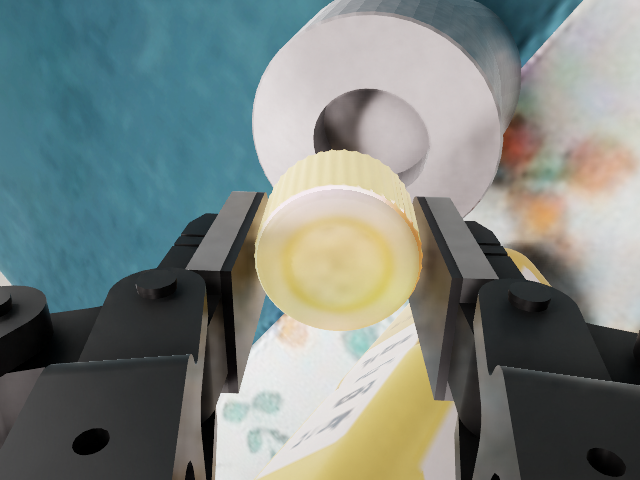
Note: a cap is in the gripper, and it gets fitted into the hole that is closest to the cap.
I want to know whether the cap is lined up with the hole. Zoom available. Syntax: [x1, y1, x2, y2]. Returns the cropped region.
[180, 0, 540, 360]
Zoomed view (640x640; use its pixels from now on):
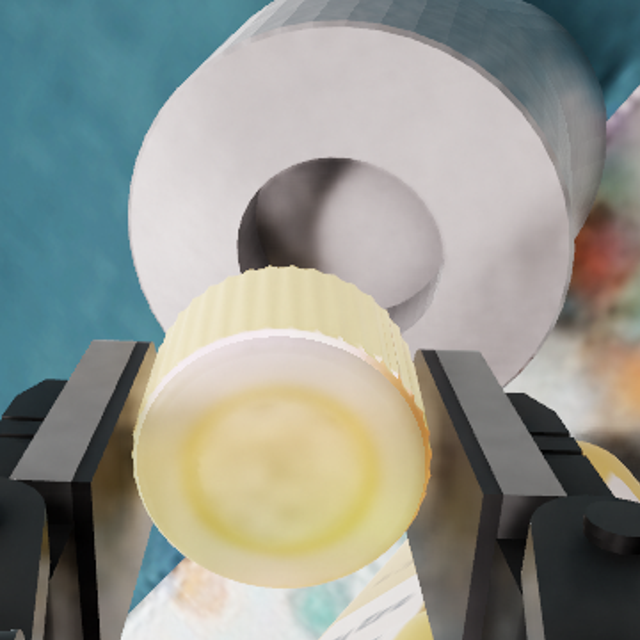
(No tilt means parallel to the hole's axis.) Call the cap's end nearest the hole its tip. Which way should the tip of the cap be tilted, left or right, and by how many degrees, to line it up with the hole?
Right, 8 degrees
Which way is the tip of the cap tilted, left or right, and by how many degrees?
Left, 8 degrees
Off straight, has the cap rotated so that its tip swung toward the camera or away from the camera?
Away from the camera
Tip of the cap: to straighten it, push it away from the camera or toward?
Toward
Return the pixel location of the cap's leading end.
(283, 391)
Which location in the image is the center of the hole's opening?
(337, 259)
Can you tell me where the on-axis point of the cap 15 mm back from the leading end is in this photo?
(280, 451)
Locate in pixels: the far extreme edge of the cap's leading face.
(245, 497)
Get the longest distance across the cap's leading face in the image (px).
261 px
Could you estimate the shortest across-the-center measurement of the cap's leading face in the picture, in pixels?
237 px
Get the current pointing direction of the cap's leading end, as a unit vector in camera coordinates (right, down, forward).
[0.06, -0.45, 0.89]
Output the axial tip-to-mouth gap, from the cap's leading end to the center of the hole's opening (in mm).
38.1 mm
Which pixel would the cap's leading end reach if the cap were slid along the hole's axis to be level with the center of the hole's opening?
(340, 249)
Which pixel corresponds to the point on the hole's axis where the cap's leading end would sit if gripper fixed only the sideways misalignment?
(280, 402)
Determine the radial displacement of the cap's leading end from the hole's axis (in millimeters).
1.7 mm
